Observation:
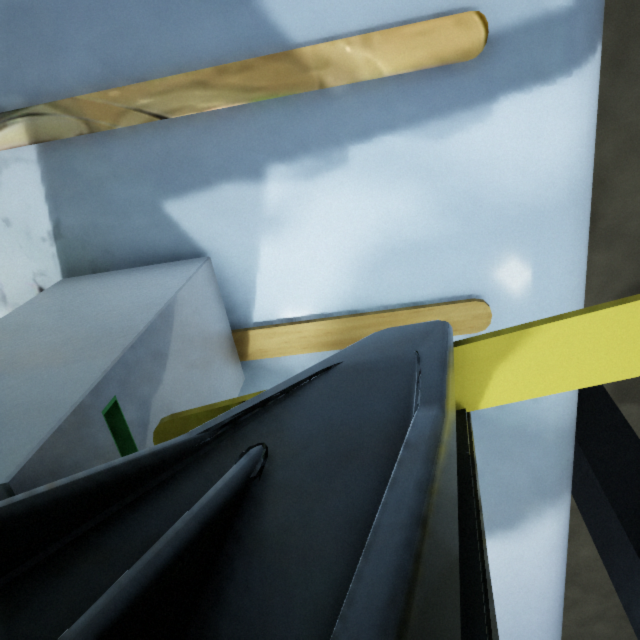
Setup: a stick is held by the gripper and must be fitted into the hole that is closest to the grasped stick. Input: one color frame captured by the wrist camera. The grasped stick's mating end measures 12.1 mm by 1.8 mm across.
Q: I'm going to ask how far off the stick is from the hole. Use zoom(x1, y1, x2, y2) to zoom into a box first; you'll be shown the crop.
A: zoom(50, 360, 220, 530)
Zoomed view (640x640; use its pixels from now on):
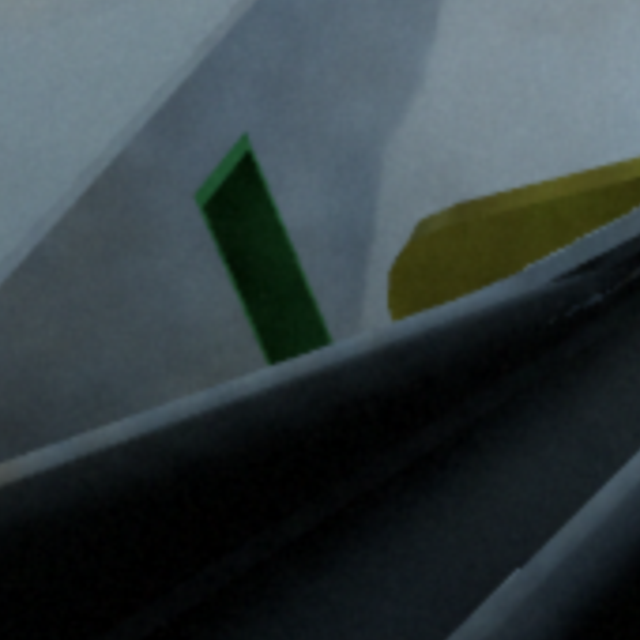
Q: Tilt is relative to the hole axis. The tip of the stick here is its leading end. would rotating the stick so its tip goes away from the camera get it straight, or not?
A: no
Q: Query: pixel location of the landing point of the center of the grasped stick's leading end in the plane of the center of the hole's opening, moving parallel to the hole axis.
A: (339, 339)
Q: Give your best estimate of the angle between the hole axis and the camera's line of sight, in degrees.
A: 59.0
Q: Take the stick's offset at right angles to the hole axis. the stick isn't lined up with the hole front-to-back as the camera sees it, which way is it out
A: back, away from the camera
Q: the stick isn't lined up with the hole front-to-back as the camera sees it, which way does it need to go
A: forward, toward the camera
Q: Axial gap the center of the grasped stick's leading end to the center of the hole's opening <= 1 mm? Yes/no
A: no
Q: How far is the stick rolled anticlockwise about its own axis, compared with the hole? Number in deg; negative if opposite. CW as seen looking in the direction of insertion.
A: +1.1
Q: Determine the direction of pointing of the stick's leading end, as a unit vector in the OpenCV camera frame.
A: [-0.95, 0.26, 0.20]
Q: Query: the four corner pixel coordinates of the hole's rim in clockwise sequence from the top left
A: (249, 148), (352, 395), (313, 461), (202, 207)
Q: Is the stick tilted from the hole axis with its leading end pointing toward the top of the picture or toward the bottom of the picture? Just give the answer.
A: down
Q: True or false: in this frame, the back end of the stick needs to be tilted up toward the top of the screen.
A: False
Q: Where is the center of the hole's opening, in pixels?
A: (281, 306)
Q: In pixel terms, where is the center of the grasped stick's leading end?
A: (408, 333)
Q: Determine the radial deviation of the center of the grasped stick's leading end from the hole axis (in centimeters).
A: 0.54
